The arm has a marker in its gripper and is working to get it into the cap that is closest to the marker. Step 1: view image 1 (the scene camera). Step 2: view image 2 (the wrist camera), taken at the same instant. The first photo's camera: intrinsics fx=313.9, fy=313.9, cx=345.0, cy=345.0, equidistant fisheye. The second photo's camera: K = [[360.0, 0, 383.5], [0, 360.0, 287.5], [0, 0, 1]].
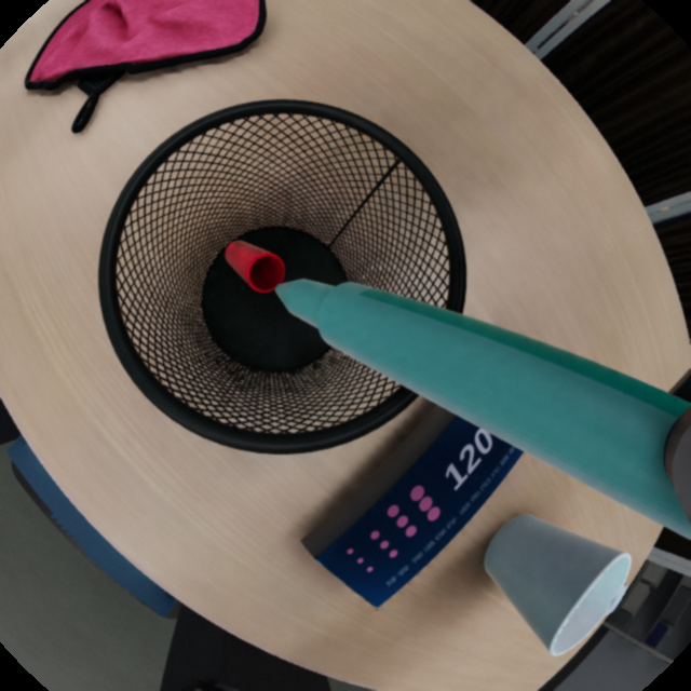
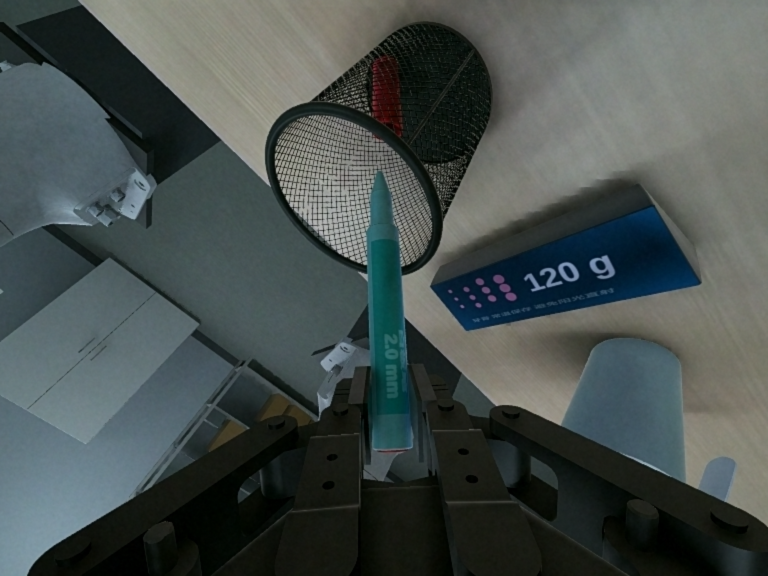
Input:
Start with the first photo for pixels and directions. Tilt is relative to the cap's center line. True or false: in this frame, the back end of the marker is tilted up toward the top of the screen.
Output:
True
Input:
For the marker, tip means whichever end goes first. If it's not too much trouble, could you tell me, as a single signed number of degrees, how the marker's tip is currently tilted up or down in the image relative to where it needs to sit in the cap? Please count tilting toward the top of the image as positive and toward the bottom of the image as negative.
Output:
-6°
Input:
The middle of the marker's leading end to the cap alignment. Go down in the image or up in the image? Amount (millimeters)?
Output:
Down, 1.8 mm
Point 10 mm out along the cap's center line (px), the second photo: (387, 148)
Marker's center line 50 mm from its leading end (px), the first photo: (389, 333)
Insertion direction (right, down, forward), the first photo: [-0.56, -0.43, 0.71]
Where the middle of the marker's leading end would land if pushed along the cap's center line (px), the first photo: (255, 271)
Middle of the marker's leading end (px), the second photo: (379, 172)
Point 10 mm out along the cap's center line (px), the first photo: (276, 279)
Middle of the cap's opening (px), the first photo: (266, 273)
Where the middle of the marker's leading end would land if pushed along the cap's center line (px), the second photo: (378, 133)
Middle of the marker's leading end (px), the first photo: (278, 288)
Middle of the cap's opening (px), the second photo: (387, 132)
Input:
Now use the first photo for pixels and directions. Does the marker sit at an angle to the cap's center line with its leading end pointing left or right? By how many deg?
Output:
Left, 4 deg
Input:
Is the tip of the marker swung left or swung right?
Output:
It's swung left.
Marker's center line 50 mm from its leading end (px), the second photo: (383, 258)
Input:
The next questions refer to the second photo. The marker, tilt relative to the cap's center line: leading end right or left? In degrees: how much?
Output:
Left, 1 deg
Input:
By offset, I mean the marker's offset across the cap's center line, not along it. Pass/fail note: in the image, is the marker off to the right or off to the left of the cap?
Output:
Off to the left
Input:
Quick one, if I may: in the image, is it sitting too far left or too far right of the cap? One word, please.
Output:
left
